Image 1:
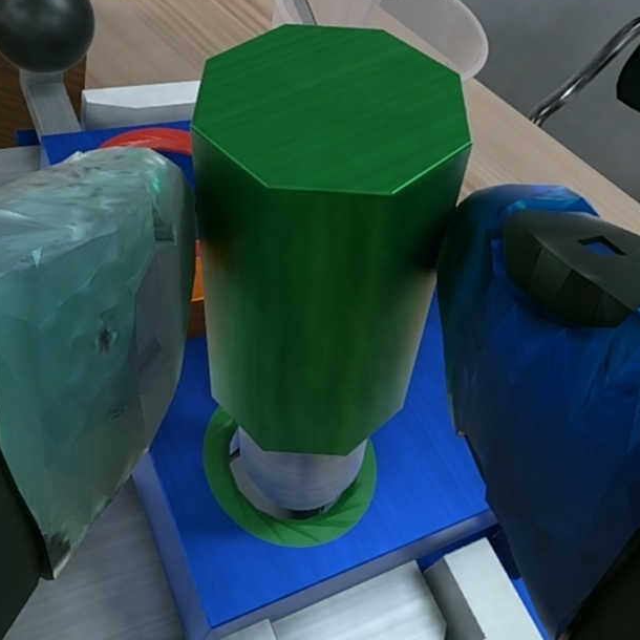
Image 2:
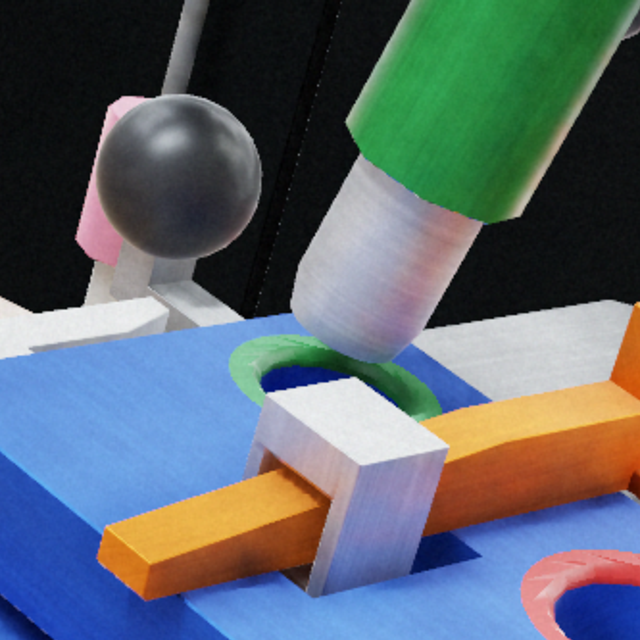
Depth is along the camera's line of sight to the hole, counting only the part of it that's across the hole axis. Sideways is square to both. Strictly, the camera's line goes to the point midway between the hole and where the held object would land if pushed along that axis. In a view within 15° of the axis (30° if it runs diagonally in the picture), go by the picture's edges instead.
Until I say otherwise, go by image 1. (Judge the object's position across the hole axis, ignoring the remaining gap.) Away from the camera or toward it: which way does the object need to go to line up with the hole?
away
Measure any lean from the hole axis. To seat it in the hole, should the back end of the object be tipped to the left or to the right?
right
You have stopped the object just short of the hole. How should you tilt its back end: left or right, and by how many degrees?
Right, 12°
